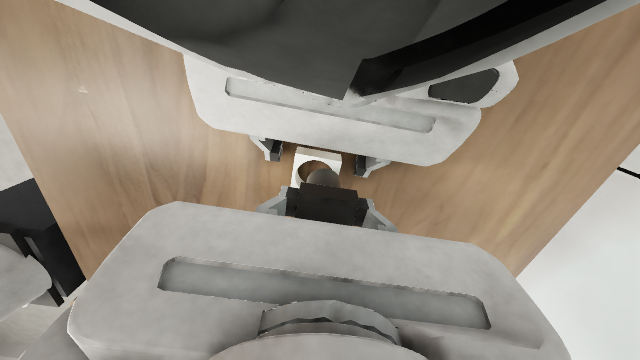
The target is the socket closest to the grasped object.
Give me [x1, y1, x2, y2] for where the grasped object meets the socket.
[260, 120, 370, 230]
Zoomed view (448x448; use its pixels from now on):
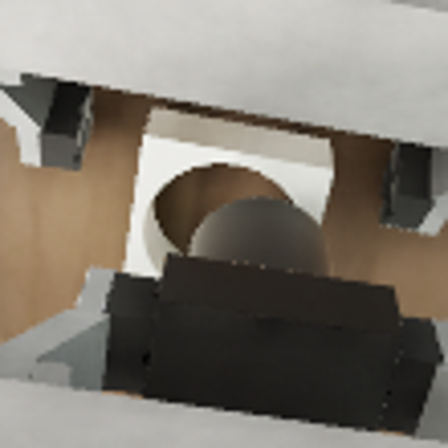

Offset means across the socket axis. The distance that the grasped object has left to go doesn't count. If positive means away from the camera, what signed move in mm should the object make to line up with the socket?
-3.7 mm

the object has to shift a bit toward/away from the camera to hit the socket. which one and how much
toward, 3.7 mm

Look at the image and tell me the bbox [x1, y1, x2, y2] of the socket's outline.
[143, 163, 303, 303]

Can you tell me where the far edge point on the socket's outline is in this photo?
(219, 304)

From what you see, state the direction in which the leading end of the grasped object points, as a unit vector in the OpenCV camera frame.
[0.03, -0.50, 0.86]

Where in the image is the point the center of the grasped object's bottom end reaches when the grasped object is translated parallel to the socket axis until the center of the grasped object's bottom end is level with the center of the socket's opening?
(260, 251)

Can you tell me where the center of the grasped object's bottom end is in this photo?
(260, 258)

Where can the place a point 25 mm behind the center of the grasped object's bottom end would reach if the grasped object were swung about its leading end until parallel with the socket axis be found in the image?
(258, 312)

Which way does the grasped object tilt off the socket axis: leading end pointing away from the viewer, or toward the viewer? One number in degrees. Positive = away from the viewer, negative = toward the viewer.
-1

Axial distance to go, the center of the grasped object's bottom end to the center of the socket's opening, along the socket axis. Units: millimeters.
3.3 mm

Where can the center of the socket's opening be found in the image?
(223, 236)

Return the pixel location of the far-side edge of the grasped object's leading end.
(255, 316)
